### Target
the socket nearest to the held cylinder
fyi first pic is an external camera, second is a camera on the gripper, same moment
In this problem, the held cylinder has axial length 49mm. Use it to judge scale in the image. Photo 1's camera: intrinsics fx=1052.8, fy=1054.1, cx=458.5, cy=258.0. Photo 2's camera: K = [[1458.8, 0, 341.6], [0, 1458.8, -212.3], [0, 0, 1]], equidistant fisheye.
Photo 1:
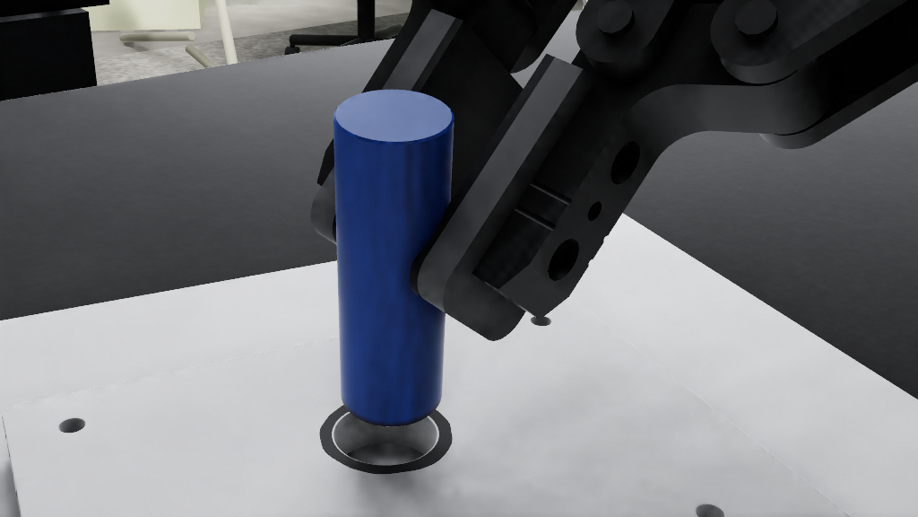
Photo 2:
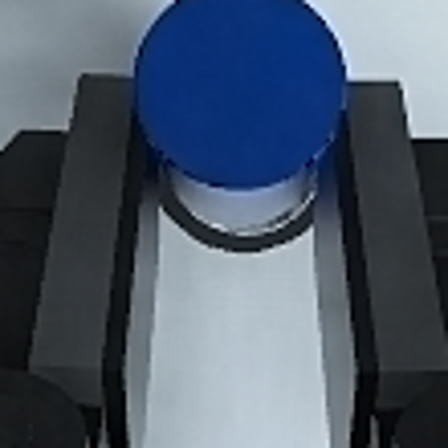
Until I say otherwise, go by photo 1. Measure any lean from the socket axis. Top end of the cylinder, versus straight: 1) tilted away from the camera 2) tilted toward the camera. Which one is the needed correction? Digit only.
1
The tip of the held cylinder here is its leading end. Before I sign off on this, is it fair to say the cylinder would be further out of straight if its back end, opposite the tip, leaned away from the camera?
No
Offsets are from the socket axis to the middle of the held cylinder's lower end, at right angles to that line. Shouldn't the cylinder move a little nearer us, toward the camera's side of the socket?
No
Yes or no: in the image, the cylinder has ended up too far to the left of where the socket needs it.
No
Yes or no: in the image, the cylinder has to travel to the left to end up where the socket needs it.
Yes
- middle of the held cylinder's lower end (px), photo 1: (391, 394)
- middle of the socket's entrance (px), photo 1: (385, 432)
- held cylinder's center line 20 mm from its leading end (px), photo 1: (392, 291)
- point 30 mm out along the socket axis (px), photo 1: (386, 267)
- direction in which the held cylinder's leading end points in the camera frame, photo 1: [-0.04, 0.83, 0.56]
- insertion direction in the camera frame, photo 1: [-0.03, 0.90, 0.43]
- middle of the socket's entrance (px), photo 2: (245, 158)
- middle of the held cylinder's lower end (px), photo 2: (238, 153)
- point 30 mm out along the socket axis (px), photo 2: (283, 158)
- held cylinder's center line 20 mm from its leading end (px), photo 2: (238, 131)
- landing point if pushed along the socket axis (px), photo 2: (229, 154)
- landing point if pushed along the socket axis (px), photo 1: (391, 438)
